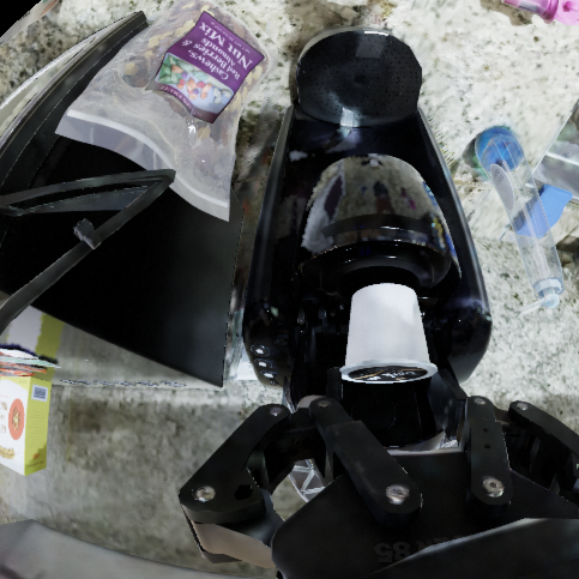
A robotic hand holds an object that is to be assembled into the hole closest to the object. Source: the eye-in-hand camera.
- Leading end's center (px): (384, 298)
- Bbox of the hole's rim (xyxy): [335, 265, 419, 303]
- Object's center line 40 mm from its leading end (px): (387, 368)
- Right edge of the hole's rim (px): (419, 284)
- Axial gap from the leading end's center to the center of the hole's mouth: 7 mm
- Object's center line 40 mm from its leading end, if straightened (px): (388, 368)
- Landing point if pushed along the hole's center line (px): (383, 287)
